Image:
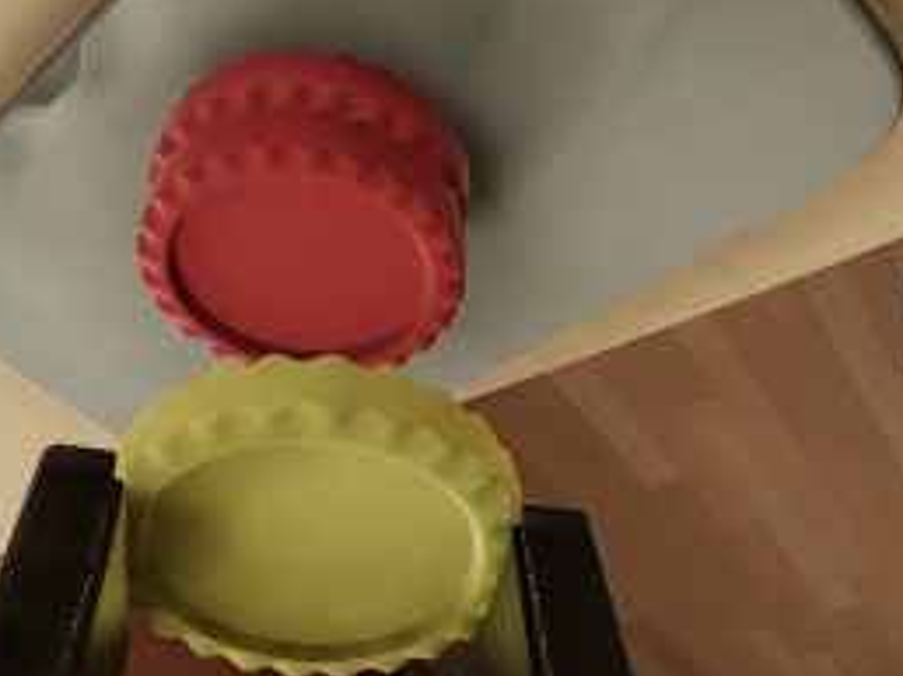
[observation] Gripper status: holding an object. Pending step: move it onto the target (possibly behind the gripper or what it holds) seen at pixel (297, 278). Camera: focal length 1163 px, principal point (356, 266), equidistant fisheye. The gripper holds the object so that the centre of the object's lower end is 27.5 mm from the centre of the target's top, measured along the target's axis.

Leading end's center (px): (313, 505)
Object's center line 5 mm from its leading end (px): (310, 555)
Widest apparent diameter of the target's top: 332 px
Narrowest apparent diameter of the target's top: 229 px
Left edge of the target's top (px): (133, 250)
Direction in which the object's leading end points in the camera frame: [0.02, -0.60, 0.80]
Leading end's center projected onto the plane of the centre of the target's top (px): (351, 256)
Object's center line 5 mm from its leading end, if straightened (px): (305, 560)

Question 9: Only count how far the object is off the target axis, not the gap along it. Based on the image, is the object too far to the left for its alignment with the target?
No

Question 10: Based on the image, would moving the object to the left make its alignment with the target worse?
No

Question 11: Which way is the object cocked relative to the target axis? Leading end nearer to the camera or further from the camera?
Further

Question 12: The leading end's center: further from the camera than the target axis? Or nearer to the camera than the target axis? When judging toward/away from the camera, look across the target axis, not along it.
Nearer

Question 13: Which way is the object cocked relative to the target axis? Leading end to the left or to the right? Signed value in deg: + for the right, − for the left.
-4

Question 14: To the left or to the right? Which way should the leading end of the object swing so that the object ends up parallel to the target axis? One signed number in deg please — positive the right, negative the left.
4
